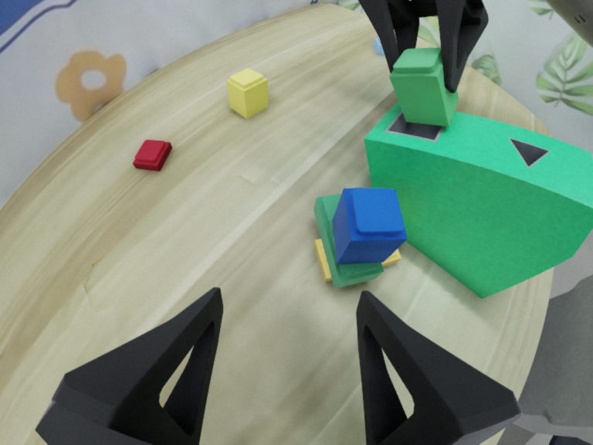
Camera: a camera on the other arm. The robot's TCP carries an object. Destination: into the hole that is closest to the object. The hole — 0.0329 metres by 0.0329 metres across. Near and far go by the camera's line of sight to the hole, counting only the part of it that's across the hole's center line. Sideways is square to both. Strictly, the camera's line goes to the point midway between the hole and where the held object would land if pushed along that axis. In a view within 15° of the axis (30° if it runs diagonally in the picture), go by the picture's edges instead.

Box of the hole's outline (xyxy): [387, 109, 446, 140]
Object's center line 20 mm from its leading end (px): [426, 87]
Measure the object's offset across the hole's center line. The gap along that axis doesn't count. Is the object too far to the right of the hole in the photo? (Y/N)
Y
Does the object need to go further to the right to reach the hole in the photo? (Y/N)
N
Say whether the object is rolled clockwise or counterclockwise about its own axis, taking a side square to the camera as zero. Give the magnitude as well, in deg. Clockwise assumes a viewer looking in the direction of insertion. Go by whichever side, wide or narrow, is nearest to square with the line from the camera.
25° clockwise
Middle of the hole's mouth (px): [418, 123]
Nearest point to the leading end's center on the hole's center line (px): [418, 116]
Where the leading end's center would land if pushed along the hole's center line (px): [433, 116]
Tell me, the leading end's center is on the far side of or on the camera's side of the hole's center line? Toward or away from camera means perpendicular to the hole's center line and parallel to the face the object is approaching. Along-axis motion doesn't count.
Far side
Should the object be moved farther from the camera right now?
No
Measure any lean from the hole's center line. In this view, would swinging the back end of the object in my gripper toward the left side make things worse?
Yes
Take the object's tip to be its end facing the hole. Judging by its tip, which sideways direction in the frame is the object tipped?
Right
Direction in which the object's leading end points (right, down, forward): [0.51, 0.51, 0.69]
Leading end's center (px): [433, 110]
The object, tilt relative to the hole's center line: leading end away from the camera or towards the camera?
Away
